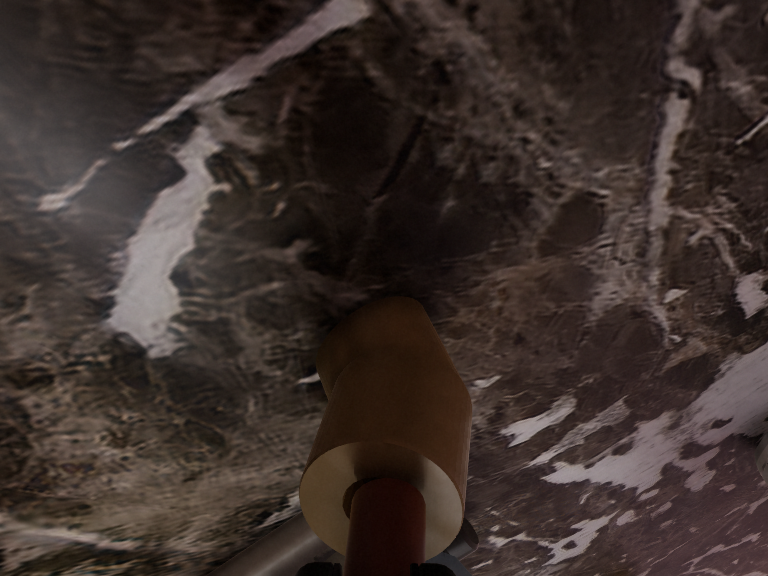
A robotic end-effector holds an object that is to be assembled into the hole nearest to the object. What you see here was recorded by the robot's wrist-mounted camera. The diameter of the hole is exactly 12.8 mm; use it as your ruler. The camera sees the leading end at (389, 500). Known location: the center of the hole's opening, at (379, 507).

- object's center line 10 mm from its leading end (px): (385, 548)
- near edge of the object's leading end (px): (394, 473)
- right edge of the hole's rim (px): (417, 515)
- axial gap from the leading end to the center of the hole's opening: 2.7 mm
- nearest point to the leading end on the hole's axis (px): (377, 518)
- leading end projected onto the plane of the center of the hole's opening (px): (391, 489)
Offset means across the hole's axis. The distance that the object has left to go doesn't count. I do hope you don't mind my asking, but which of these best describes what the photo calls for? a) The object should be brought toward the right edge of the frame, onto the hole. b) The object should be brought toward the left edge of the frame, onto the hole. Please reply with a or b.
b
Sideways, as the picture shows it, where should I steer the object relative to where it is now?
Further left
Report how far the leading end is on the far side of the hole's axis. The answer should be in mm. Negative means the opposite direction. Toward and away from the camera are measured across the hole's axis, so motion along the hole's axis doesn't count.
-4.4
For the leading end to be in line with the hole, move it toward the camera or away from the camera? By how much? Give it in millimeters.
away, 4.4 mm
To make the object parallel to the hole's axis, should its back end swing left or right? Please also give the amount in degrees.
left, 6 degrees
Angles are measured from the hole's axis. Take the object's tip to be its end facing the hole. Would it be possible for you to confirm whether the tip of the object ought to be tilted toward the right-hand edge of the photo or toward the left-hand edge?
It ought to be tilted toward the right-hand edge.
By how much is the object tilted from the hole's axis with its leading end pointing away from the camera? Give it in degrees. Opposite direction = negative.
0
